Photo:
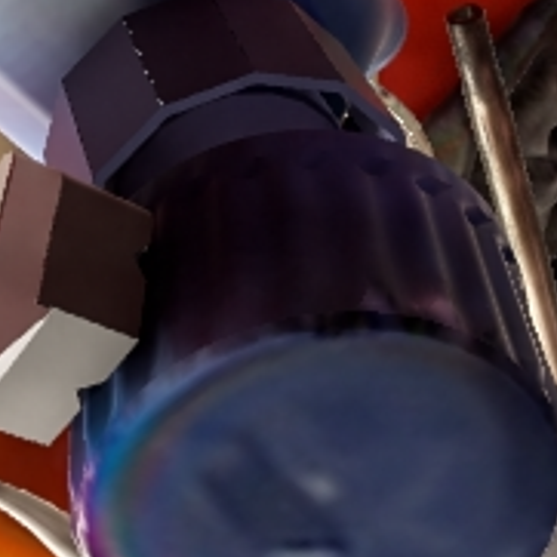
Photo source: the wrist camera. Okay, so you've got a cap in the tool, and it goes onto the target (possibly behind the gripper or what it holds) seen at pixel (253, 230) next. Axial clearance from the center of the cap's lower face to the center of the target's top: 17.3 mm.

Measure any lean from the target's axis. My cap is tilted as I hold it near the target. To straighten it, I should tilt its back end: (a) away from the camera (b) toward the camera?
a

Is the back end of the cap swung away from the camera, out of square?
No

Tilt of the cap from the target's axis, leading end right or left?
right
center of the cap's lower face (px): [297, 323]
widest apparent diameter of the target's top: 360 px
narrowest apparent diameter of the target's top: 279 px
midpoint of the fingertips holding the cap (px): [314, 318]
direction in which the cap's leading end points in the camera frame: [-0.11, -0.42, 0.90]
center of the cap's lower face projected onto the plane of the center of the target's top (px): [252, 230]
